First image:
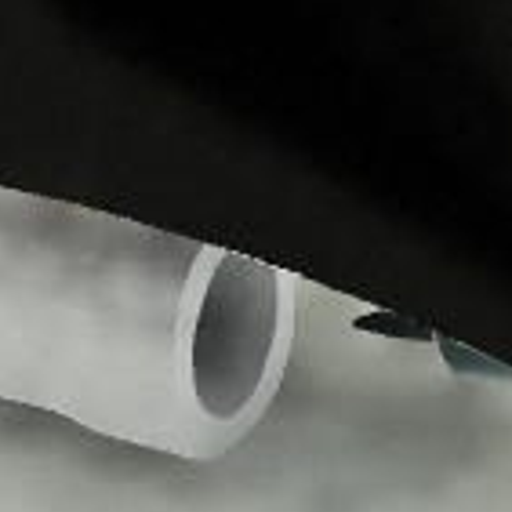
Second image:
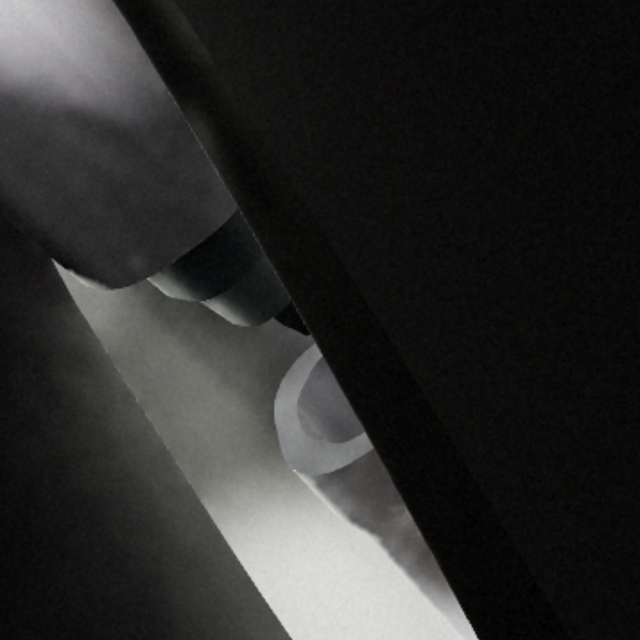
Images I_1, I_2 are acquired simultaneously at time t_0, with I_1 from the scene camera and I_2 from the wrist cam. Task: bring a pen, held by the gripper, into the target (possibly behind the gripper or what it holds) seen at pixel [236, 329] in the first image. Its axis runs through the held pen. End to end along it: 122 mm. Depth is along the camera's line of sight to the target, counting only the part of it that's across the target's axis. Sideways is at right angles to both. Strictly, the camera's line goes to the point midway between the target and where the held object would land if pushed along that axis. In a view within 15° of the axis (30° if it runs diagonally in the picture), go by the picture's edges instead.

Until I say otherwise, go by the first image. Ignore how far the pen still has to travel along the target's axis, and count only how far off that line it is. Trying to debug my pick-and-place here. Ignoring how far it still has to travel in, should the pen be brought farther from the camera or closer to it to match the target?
Farther
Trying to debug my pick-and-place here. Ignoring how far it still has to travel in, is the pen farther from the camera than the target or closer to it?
Closer
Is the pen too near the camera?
Yes
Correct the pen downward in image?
Yes
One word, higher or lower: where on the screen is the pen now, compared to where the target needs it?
higher
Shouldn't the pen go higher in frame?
No
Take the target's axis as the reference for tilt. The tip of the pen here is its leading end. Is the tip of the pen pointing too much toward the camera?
No
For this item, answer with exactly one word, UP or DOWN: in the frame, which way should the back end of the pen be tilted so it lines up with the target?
DOWN
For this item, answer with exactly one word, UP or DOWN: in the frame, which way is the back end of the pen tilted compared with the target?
UP
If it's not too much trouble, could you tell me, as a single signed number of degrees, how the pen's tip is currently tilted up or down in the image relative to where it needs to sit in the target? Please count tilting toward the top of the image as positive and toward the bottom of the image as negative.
-12°
